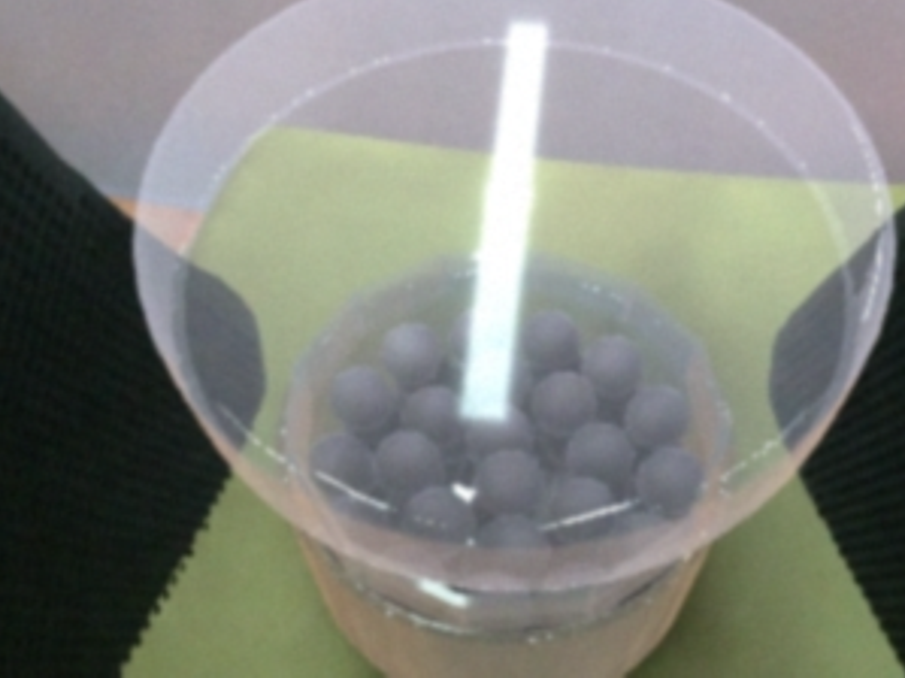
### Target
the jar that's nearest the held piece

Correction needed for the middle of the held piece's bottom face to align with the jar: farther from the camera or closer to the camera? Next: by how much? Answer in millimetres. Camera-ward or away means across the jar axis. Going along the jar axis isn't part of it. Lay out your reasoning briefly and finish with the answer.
Lower end at (514, 254), jar at (505, 404)
Gap along the axis ≈ 34.2 mm
Pushed straight on, it lands at (508, 453)
Its miss has a component of 49.1 px closer to the camera
Scale that way ≈ 7.04 px/mm
Offset = 49.1 / 7.04 = 7.0 mm
Final answer: 7.0 mm farther
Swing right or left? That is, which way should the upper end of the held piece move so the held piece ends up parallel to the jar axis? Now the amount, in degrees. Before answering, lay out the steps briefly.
Lower end at (514, 254)
10 mm back along its center line: (514, 177)
If it were straight, that would be at (517, 167)
The difference has a component of 3.1 px left
At about 12.82 px/mm, that's 3.1 / 12.82 = 0.2 mm
Its upper end leans asin(0.2 / 10) = 1° that way, so its lower end points right
Final answer: 1° right
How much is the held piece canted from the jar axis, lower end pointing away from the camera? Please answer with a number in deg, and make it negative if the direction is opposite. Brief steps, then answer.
Lower end at (514, 254)
10 mm back along its center line: (514, 177)
If it were straight, that would be at (517, 167)
The difference has a component of 9.1 px closer to the camera
At about 8.38 px/mm, that's 9.1 / 8.38 = 1.1 mm
Its upper end leans asin(1.1 / 10) = 6° that way, so its lower end points farther from the camera
Final answer: +6
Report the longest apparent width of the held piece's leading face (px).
686
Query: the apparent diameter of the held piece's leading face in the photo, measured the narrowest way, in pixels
550
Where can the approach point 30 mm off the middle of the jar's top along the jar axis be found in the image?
(510, 231)
